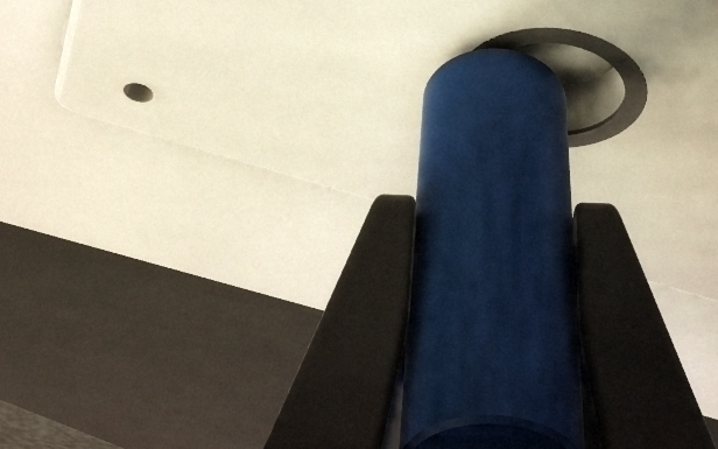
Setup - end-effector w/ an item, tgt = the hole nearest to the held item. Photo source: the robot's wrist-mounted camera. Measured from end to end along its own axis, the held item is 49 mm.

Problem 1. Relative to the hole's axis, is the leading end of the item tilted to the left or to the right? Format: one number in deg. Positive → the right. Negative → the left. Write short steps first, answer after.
Leading end at (494, 100)
30 mm back along its center line: (492, 304)
If it were straight, that would be at (469, 332)
The difference has a component of 21.0 px to the right
At about 10.07 px/mm, that's 21.0 / 10.07 = 2.1 mm
Its tail end leans asin(2.1 / 30) = 4° that way, so its leading end points to the left
=> -4
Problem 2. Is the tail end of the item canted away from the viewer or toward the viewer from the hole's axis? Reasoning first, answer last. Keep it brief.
If it were straight, the item would be seen about 52° from end-on
It's seen about 42° from end-on
Its tail end leans 52 - 42 = 10° toward the viewer, so its leading end points away from the viewer
=> toward
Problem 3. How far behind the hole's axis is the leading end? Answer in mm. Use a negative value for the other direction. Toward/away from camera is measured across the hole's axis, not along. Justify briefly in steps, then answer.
Leading end at (494, 100), hole at (550, 91)
Gap along the axis ≈ 2.6 mm
Pushed straight in, it lands at (496, 83)
Its miss has a component of 3.4 px toward the viewer
Scale that way ≈ 5.4 px/mm
Offset = 3.4 / 5.4 = 0.6 mm
=> -0.6
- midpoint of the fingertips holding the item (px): (480, 216)
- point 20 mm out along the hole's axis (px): (540, 236)
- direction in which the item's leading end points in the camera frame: [0.05, -0.65, 0.76]
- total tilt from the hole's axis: 11°
